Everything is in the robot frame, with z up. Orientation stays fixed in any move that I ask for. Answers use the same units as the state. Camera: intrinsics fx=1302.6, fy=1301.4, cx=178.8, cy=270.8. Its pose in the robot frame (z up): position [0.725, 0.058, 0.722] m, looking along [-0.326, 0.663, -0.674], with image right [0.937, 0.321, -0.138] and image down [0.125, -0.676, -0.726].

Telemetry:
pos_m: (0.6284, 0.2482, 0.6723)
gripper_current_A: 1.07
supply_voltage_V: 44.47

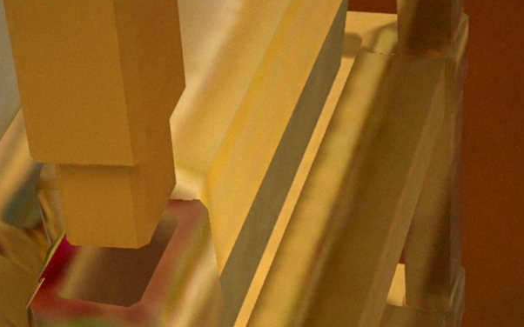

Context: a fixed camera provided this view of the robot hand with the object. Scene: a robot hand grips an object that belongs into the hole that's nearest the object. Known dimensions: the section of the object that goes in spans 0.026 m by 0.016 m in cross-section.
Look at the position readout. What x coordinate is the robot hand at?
0.6284 m
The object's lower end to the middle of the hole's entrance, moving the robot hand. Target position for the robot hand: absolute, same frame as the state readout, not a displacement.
(0.6294, 0.2413, 0.6673)
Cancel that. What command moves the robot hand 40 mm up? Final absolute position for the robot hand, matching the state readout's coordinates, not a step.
(0.6284, 0.2482, 0.7123)
